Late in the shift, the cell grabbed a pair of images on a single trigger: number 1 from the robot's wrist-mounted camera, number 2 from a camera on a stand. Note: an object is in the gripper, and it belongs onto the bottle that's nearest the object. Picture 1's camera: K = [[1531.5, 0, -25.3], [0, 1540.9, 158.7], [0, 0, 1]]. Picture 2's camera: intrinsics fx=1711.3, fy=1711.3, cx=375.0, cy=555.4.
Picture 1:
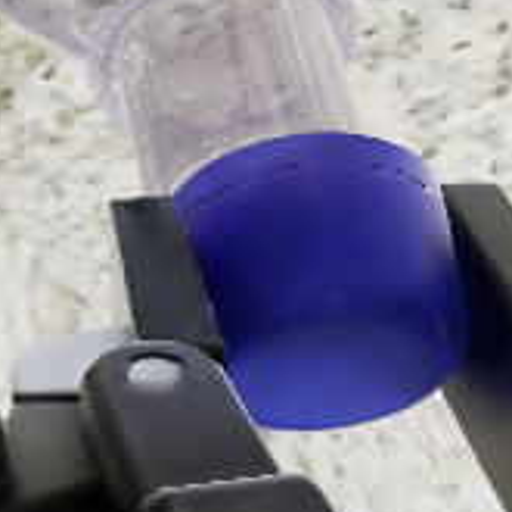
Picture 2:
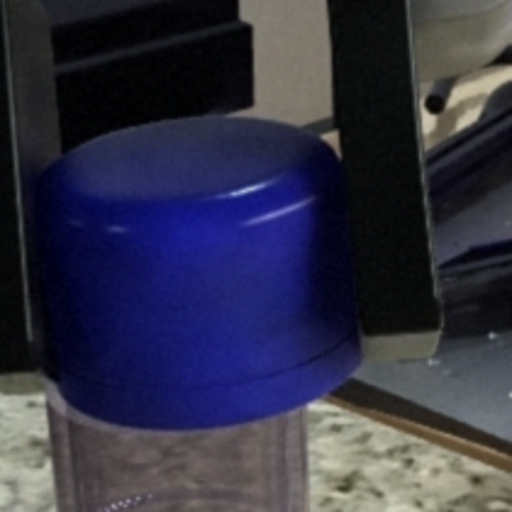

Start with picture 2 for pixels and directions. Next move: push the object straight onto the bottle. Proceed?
Not yet. Swing the object's tail end 5° right, pivoting on its leading end. Move the object 3.5 mm left and 1.2 mm away from the camera. Then guide it straight on.
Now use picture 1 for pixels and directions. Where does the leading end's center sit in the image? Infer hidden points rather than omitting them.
(299,214)
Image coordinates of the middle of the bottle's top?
(262,195)
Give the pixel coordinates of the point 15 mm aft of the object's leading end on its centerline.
(320,335)
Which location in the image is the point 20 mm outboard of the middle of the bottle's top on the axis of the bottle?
(306,354)
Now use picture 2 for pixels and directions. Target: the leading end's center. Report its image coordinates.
(212,359)
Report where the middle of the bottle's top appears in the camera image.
(176,378)
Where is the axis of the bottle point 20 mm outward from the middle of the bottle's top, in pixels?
(164,176)
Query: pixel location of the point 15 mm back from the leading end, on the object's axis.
(190,209)
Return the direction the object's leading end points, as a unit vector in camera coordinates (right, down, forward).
[0.08, 0.85, 0.52]
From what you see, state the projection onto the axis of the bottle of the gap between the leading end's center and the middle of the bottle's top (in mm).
2.4 mm
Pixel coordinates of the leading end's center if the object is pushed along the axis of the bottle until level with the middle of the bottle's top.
(213,382)
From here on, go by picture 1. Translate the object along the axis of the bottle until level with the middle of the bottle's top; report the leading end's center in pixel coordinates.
(293,196)
